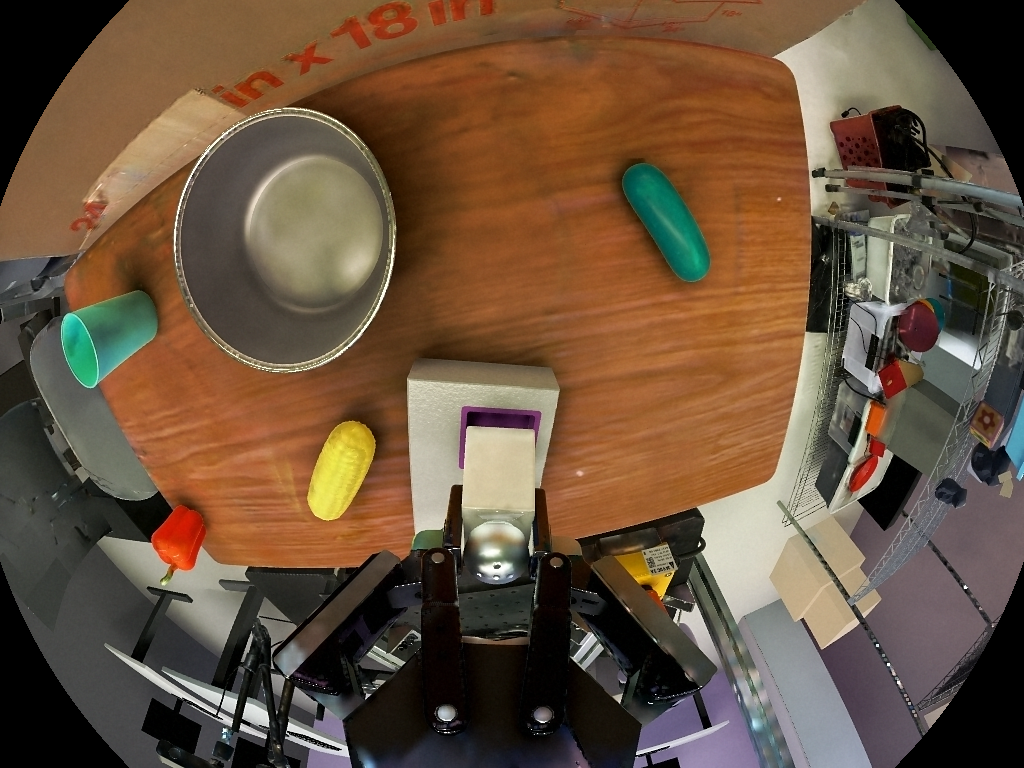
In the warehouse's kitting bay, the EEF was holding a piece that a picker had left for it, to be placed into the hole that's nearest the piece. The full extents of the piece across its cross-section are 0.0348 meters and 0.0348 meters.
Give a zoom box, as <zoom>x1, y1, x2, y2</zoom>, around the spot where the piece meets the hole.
<zoom>360, 360, 650, 650</zoom>
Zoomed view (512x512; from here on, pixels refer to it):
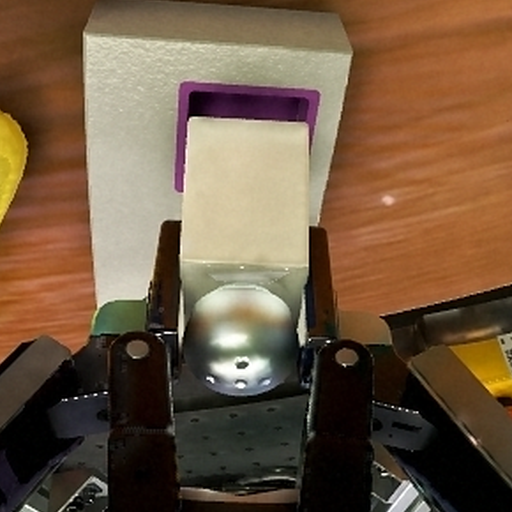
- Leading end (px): [245, 166]
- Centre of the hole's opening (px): [244, 143]
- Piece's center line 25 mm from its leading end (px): [244, 220]
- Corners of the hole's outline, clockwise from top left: [189, 90], [310, 98], [294, 191], [183, 185]
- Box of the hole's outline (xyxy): [183, 90, 310, 191]
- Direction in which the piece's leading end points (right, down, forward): [-0.01, -0.43, 0.90]
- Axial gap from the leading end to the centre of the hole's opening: 8.9 mm
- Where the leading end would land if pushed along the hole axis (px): [244, 149]

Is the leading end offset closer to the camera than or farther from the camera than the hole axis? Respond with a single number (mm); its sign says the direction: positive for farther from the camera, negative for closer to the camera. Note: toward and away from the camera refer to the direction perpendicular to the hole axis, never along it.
+2.2

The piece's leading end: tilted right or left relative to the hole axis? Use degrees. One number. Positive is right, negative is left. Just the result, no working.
+3.2

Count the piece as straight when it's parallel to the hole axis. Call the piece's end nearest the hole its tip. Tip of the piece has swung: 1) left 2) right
2

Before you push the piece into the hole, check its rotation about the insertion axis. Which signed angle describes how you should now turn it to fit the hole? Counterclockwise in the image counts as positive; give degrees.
-2.6°

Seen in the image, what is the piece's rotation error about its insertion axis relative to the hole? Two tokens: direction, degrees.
anticlockwise 2.6

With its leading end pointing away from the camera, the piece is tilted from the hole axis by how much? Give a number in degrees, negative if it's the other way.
+1.6

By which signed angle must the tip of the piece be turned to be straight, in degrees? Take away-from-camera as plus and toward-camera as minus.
-1.6°
